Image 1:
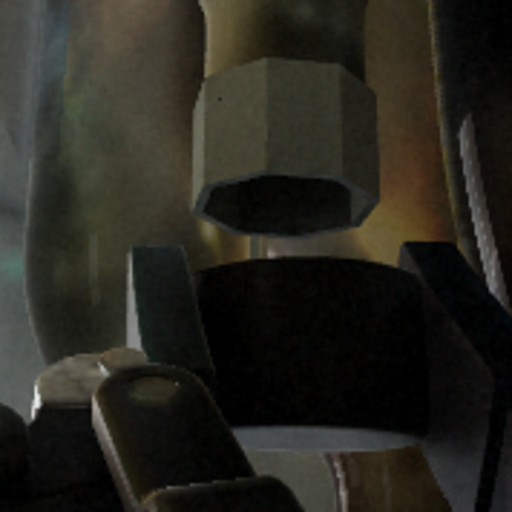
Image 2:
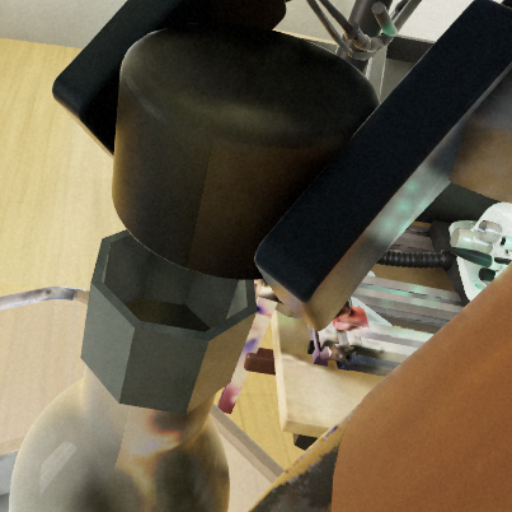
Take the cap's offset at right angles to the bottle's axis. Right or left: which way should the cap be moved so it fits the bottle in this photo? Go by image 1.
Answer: left

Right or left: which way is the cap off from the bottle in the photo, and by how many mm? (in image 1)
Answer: Right, 2.2 mm

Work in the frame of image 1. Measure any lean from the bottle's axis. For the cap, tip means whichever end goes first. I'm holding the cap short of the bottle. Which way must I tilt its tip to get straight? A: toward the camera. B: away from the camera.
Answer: B

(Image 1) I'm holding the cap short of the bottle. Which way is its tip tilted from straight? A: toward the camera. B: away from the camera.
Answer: A

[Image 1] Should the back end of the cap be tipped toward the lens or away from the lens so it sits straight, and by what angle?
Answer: Toward the lens, 6°

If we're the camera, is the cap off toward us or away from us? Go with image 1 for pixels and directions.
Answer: toward us
